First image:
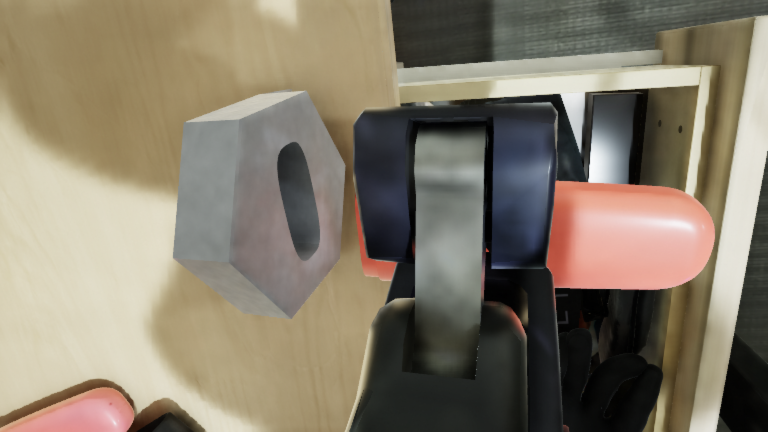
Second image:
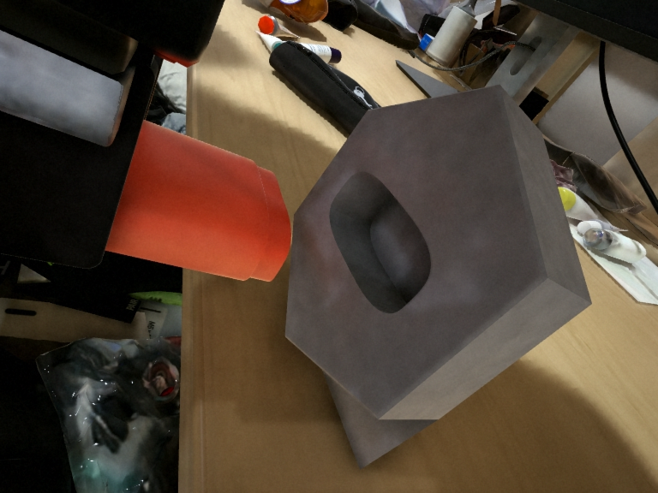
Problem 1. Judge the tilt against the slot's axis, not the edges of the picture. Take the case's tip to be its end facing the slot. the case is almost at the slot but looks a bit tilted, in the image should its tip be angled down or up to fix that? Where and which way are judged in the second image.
its tip should be angled down.
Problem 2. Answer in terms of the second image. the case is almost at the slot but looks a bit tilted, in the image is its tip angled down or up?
its tip is angled up.
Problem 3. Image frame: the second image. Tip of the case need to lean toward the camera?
No
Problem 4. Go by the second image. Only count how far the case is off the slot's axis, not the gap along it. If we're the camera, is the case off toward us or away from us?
away from us
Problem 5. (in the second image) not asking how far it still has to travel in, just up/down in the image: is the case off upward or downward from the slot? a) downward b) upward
a
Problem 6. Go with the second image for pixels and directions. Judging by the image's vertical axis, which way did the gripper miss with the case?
Down
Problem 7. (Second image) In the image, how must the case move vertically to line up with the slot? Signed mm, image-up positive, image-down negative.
+7 mm
